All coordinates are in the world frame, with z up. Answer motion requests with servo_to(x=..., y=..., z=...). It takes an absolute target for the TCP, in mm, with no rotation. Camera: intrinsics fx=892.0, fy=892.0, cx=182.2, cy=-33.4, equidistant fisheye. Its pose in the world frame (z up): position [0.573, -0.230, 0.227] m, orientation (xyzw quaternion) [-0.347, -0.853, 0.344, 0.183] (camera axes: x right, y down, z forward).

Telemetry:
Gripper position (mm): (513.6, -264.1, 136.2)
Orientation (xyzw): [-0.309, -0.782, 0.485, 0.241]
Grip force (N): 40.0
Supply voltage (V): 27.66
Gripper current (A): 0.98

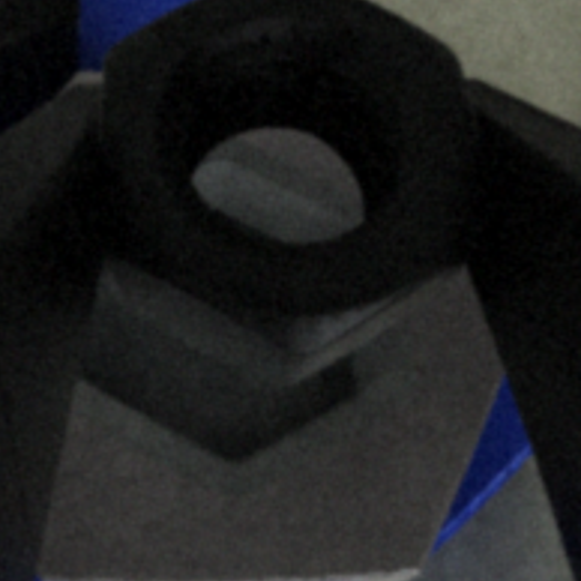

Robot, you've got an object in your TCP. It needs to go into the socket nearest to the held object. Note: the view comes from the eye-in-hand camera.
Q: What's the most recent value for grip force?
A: 40.0 N
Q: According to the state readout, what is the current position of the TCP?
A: (513.6, -264.1, 136.2)
